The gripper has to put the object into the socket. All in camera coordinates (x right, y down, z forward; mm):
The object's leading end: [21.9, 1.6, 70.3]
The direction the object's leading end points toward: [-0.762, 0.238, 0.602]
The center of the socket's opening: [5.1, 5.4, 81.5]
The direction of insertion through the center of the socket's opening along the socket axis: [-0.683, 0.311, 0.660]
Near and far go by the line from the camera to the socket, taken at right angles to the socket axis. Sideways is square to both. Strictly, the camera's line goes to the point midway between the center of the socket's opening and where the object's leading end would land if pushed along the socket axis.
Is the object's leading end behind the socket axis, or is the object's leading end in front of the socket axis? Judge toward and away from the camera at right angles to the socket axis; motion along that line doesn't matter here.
behind
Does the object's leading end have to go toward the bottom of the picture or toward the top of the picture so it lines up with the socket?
up
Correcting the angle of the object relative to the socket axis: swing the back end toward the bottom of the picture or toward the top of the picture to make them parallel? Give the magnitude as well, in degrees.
up, 5°
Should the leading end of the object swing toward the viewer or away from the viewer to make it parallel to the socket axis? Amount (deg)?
away, 5°
